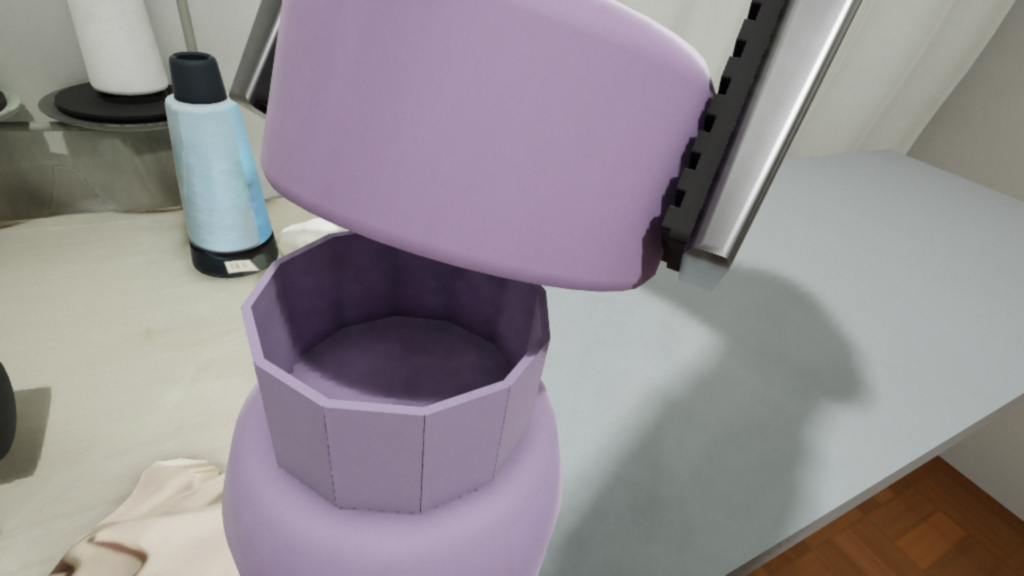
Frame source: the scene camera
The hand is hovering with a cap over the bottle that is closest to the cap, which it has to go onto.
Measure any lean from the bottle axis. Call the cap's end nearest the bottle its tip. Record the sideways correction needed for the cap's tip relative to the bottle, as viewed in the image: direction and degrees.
Right, 11°
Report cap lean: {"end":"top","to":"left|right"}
{"end":"top","to":"right"}
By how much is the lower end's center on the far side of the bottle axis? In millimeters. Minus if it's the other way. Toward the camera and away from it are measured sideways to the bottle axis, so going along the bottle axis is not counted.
-2
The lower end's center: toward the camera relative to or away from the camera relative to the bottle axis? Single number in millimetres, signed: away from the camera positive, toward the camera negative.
-2
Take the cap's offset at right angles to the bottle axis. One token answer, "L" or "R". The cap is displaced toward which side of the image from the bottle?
R
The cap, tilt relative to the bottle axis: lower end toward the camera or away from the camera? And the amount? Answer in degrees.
toward, 17°
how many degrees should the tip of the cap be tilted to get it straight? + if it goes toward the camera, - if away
-17°
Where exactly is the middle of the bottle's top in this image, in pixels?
[406, 298]
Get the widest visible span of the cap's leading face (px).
406 px
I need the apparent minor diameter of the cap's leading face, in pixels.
77 px
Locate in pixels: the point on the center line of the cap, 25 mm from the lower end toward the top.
[516, 38]
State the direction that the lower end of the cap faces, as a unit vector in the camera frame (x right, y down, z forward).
[-0.28, 0.92, 0.28]
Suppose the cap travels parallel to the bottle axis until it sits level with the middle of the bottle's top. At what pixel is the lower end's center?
[459, 307]
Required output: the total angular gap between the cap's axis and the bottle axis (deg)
20°
